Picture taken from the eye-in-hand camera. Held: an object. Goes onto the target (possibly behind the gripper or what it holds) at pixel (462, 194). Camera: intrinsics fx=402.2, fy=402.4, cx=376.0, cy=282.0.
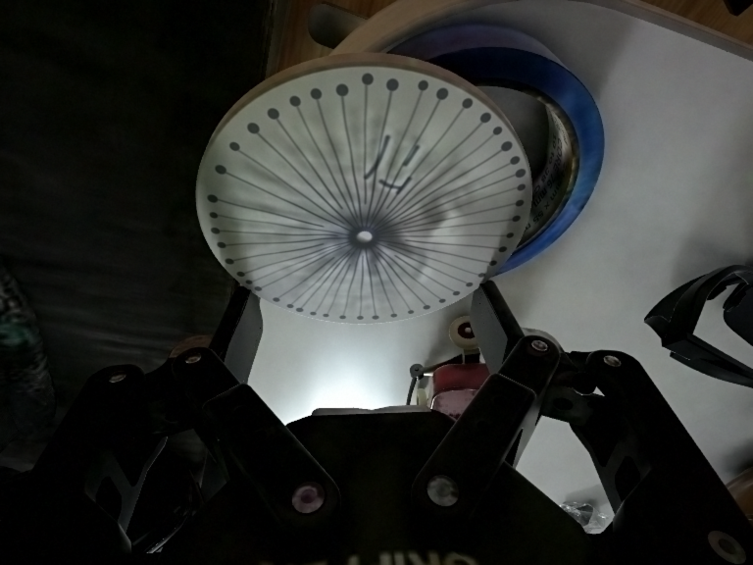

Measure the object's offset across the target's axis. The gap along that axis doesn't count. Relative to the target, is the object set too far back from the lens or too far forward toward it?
Too far forward toward the lens, 7.8 mm.
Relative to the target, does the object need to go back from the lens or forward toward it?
Back from the lens, 7.8 mm.
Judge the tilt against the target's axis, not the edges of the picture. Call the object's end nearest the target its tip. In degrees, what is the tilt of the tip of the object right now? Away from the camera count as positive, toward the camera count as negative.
-4°
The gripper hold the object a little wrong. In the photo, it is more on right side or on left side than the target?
Left side
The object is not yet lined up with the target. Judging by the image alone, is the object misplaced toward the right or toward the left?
Toward the left
